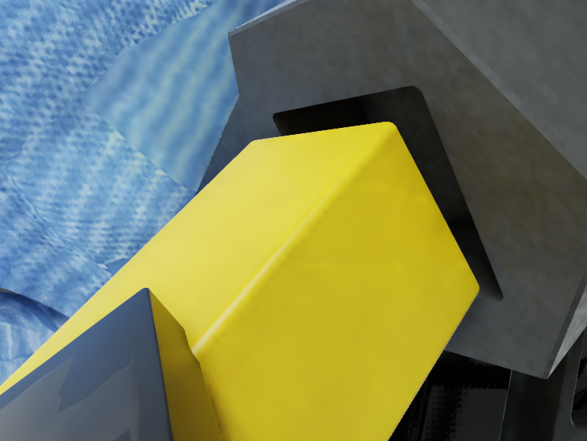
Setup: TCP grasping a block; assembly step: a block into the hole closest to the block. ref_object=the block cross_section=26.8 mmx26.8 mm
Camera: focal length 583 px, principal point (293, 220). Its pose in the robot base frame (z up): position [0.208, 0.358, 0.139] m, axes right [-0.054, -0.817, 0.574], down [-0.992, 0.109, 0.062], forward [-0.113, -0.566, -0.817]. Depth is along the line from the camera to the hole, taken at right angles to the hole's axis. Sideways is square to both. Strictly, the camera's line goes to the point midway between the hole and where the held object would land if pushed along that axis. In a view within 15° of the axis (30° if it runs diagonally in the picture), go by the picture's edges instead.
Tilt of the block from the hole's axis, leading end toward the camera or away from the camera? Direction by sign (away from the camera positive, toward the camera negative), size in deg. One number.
0

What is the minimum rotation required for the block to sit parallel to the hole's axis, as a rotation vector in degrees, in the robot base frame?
[-4, -2, -8]

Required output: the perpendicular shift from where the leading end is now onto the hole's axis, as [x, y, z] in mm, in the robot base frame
[-2.2, -1.2, -3.8]

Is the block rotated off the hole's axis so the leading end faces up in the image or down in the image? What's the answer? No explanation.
up

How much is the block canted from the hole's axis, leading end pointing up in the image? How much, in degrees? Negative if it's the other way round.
9

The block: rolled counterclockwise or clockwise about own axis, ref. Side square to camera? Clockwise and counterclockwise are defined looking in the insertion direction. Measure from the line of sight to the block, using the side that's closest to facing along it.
clockwise

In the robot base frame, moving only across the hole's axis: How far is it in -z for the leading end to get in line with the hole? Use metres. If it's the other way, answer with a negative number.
0.0038

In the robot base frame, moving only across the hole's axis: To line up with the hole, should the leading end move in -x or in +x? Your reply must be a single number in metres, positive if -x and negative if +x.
0.0022

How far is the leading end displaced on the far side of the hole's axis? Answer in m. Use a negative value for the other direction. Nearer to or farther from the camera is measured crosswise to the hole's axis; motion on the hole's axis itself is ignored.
-0.0045

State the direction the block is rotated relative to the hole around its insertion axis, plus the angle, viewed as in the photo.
clockwise, 2°

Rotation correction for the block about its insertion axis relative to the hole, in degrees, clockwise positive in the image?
-2

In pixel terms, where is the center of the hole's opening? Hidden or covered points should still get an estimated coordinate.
(377, 200)

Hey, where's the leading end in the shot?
(362, 208)

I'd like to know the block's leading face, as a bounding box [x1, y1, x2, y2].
[252, 116, 485, 288]

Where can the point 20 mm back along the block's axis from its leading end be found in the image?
(273, 318)

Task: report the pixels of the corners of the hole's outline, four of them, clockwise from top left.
(270, 114), (418, 84), (506, 303), (351, 274)

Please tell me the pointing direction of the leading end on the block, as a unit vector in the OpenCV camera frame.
[0.59, -0.67, 0.46]

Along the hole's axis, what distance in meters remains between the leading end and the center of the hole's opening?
0.0059 m

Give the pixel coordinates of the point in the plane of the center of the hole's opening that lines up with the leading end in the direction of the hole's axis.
(389, 185)

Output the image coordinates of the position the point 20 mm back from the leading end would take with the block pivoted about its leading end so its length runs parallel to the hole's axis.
(254, 299)

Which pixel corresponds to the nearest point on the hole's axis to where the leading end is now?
(351, 222)
